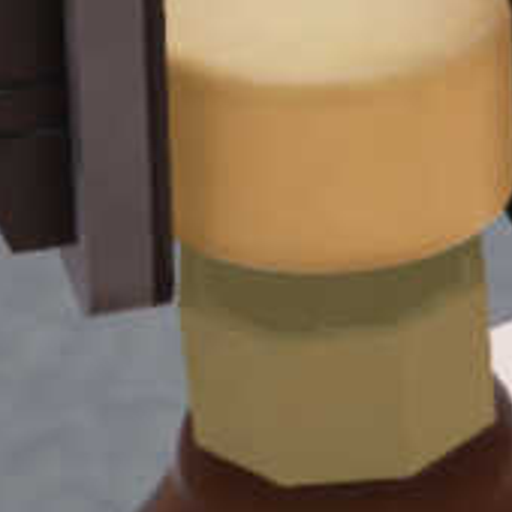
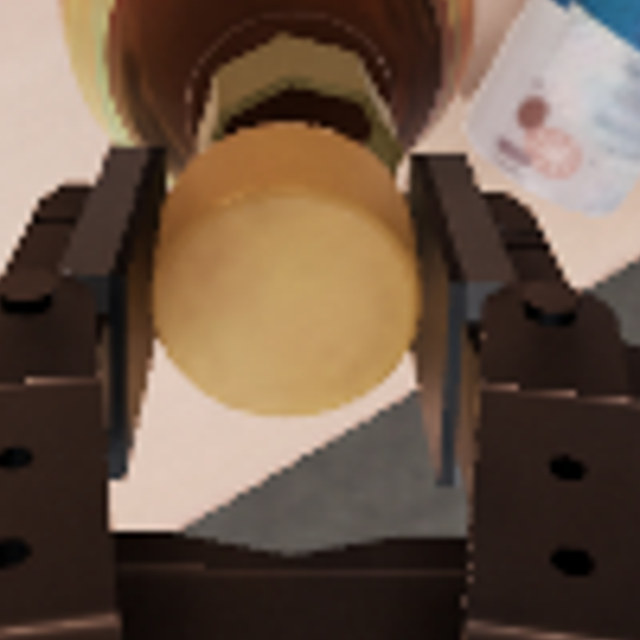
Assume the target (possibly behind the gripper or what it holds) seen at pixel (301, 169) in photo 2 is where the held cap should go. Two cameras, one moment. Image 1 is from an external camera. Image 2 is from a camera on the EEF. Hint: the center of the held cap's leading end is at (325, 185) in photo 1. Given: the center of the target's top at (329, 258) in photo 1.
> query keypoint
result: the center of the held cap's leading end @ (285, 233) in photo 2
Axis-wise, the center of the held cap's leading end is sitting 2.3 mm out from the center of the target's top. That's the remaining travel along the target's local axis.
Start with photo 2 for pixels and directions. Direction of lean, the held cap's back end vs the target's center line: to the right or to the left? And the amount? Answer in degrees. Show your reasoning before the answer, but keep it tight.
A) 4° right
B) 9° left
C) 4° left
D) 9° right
Leading end at (285, 233)
10 mm back along its center line: (285, 279)
If it were straight, that would be at (291, 278)
The difference has a component of 5.7 px to the left
At about 8.67 px/mm, that's 5.7 / 8.67 = 0.7 mm
Its back end leans asin(0.7 / 10) = 4° that way, so its leading end points to the right
Answer: C
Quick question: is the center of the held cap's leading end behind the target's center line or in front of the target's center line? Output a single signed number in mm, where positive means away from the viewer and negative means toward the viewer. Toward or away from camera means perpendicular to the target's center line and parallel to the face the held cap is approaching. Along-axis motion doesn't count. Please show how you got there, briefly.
Photo 2: leading end at (285, 233), target at (301, 169)
Photo 1: leading end at (325, 185), target at (329, 258)
Let g be the gap along the axis, d the offset away from photo 2's camera, and s the offset to the right in photo 2
s ≈ -3.1 mm
In photo 2 it looks 7.3 mm out along the axis: 0.47 g + 0.88 d + 0.02 s = 7.3
In photo 1 it looks 5.9 mm out along the axis: 0.86 g + 0.47 d - 0.19 s = 5.9
Solving: g = 2.3 mm, d = 7.2 mm
Answer: +7.2
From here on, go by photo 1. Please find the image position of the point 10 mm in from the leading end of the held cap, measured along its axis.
(322, 73)
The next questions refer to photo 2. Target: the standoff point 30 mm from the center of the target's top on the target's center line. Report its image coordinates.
(325, 309)
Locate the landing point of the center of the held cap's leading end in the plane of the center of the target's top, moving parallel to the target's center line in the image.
(284, 224)
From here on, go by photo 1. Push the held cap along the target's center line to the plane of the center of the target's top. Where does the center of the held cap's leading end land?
(327, 210)
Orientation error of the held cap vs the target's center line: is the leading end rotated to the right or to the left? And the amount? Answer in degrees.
4° left
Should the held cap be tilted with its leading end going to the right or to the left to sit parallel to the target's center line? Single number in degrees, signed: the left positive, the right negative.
-4
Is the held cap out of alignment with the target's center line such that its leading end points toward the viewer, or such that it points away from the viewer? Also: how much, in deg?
1° toward
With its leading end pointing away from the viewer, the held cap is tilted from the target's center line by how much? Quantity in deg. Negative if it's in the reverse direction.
-1
